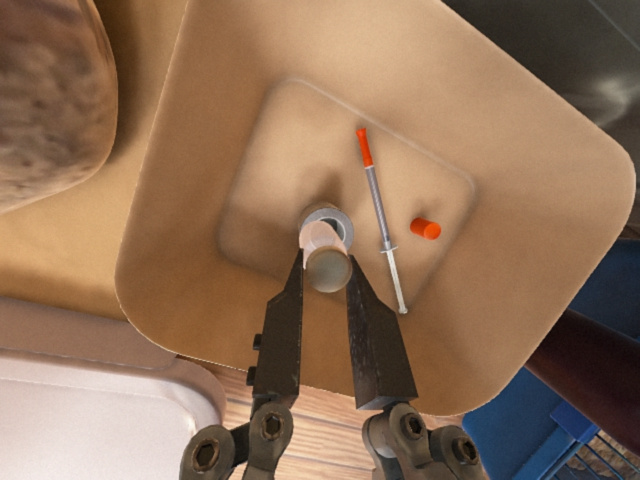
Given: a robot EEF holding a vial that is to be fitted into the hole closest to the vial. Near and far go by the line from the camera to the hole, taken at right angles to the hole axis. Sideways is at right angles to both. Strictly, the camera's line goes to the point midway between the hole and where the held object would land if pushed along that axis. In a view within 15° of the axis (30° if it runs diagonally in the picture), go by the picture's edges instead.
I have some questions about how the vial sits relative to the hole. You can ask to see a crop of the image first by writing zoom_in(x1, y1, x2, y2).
zoom_in(270, 180, 380, 290)
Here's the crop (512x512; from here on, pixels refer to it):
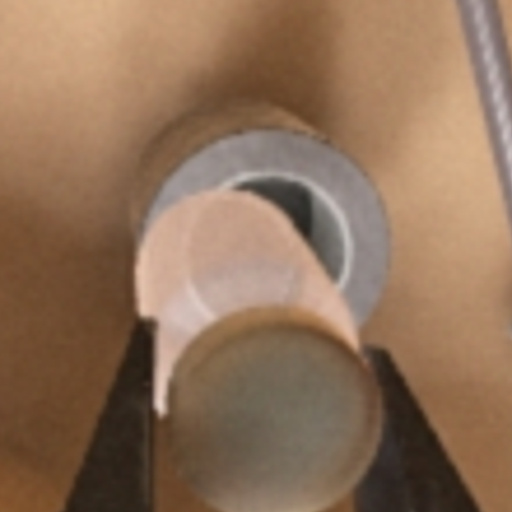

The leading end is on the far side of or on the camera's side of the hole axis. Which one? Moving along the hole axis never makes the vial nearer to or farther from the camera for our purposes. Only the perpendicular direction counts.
Camera's side

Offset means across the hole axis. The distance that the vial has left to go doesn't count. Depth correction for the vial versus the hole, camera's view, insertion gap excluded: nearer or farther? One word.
farther

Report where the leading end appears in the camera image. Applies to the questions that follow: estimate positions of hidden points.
(220, 269)

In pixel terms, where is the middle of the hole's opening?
(266, 256)

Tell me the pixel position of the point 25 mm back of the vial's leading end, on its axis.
(242, 329)

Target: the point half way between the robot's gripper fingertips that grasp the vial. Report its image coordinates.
(255, 341)

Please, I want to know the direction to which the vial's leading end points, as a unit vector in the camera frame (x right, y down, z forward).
[-0.11, -0.29, 0.95]

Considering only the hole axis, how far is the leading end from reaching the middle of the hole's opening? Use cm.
Can't tell exactly from this far: about 1.80 to 3.60 cm. A closer look would help.

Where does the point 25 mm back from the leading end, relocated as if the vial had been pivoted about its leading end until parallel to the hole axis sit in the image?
(245, 327)
